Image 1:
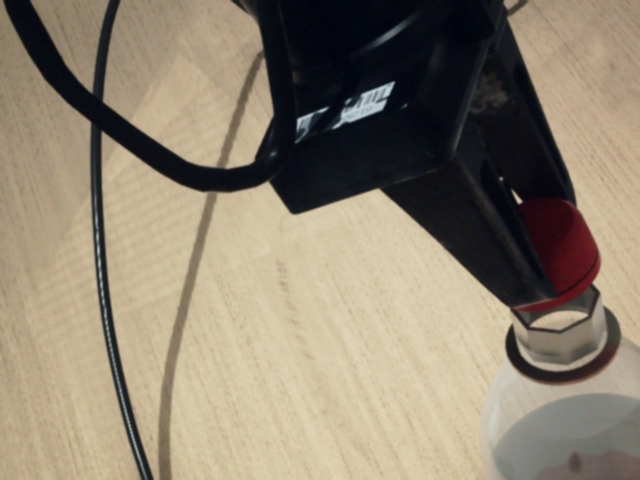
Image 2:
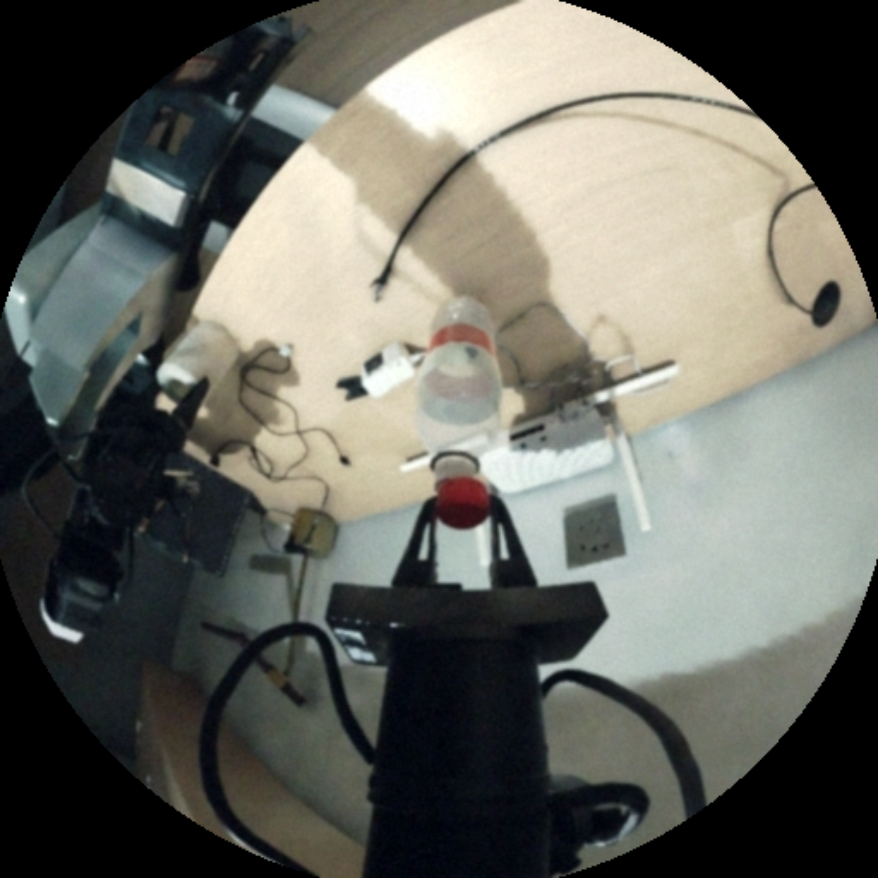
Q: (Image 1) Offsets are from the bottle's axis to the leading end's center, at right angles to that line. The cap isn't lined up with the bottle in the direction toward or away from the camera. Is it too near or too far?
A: Too far
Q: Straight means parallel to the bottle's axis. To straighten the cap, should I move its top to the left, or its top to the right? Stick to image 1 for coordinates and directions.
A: Top to the right
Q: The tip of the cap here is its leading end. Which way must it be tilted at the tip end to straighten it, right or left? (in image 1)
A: left
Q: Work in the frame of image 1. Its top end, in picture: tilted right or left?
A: left
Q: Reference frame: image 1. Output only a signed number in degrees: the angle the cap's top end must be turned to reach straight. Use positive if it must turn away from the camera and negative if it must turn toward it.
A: -7
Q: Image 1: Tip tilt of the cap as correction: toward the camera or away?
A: As correction, the tip should be tilted 7° away from the camera.
